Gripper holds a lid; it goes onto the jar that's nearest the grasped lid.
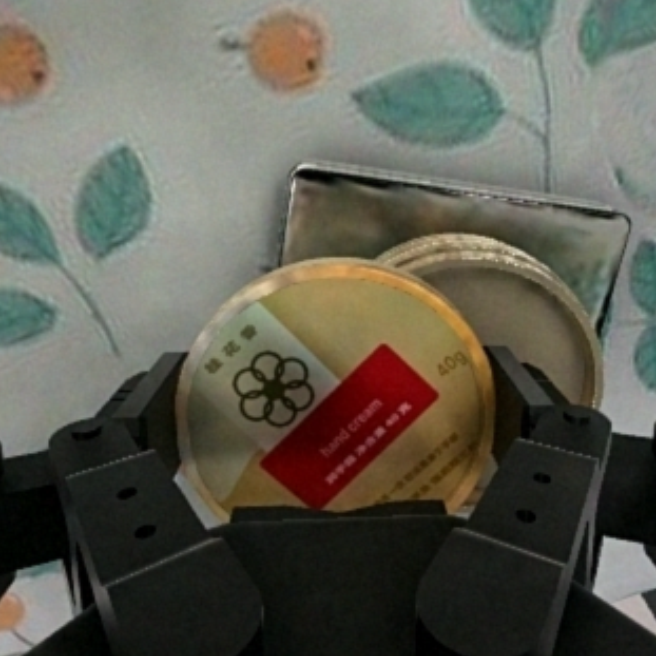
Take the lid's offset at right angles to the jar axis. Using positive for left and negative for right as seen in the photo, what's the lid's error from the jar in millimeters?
+31 mm

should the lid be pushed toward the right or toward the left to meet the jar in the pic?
toward the right

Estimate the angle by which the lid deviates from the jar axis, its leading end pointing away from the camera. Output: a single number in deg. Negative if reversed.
4
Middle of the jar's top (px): (465, 393)
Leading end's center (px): (338, 407)
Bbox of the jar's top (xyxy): [321, 257, 603, 515]
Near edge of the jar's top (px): (441, 259)
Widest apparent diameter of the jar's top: 286 px
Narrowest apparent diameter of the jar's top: 252 px
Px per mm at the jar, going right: 4.0
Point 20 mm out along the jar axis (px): (485, 442)
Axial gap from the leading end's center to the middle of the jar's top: 0.003 m
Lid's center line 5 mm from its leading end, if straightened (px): (338, 418)
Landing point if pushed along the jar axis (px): (338, 399)
